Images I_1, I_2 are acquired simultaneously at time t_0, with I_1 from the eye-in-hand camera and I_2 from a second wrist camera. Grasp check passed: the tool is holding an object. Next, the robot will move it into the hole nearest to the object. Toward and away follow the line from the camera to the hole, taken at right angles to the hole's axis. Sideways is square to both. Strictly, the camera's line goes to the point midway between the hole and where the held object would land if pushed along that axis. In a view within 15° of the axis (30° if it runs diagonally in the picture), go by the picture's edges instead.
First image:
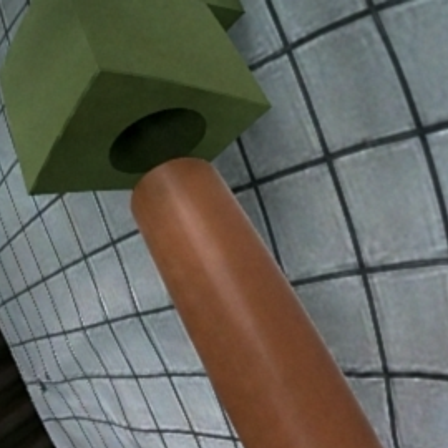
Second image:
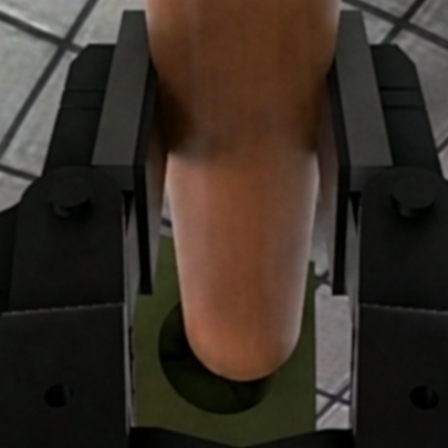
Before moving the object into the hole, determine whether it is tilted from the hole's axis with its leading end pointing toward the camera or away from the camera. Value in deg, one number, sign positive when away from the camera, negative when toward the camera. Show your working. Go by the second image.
Leading end at [242, 321]
50 mm back along its center line: [243, 236]
If it were straight, that would be at [304, 205]
The difference has a component of 51.8 px toward the camera
At about 4.37 px/mm, that's 51.8 / 4.37 = 11.9 mm
Its rear end leans asin(11.9 / 50) = 14° that way, so its leading end points away from the camera
Answer: 14

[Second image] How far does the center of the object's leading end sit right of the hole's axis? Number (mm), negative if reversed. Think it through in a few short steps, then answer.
Leading end at [242, 321], hole at [219, 350]
Gap along the axis ≈ 17.5 mm
Pushed straight in, it lands at [224, 355]
Its miss has a component of 6.8 px right
Scale that way ≈ 4.31 px/mm
Offset = 6.8 / 4.31 = 1.6 mm
Answer: 1.6
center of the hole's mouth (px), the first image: [158, 142]
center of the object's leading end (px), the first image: [174, 192]
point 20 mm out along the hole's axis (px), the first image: [182, 196]
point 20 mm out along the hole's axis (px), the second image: [239, 311]
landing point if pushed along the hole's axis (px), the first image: [153, 145]
